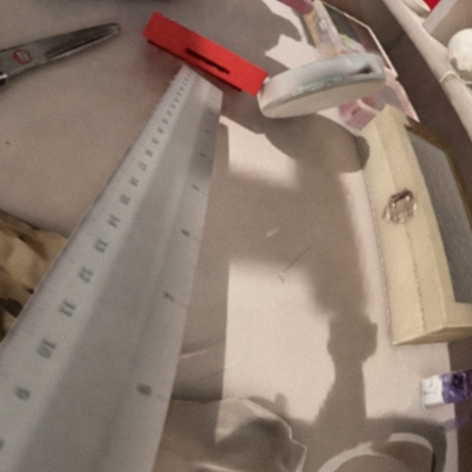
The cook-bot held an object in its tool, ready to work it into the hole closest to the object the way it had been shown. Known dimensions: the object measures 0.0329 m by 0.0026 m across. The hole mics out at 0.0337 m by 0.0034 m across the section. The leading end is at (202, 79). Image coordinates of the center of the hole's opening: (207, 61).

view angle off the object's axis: 15°
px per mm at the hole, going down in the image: 1.5
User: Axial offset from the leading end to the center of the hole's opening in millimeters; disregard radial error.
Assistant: Hard to tell from nearly end-on: probably 0 to 19 mm. A side view would settle it.
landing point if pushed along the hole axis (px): (202, 78)
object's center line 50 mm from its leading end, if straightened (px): (206, 88)
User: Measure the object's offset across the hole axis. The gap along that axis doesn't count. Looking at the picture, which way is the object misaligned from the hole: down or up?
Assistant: Down
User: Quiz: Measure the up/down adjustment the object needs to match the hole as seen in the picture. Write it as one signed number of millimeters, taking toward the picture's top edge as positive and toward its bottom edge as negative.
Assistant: +11.8 mm
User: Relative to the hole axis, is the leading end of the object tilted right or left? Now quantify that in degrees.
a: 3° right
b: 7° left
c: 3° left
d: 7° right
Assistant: d
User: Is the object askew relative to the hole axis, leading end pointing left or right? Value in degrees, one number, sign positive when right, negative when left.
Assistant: 7
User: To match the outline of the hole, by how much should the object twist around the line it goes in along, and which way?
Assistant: Anticlockwise, 7°.
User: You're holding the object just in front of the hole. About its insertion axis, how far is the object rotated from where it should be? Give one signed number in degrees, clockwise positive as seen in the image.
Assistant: +7°
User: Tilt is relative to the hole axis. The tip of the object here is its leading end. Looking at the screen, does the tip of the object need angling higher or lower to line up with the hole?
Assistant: Lower
